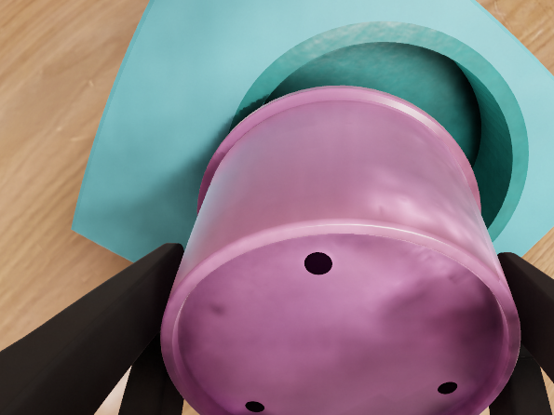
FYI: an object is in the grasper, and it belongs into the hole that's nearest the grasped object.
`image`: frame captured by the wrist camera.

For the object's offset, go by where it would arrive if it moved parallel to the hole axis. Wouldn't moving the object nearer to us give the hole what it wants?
Yes
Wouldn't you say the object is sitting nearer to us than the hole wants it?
No
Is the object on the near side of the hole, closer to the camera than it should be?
No
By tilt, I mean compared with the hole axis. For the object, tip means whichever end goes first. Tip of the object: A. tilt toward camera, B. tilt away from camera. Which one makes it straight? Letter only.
A
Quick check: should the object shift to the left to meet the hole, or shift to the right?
It should shift to the right.
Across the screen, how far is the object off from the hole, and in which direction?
10.7 mm to the left
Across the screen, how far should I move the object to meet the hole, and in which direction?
10.7 mm to the right
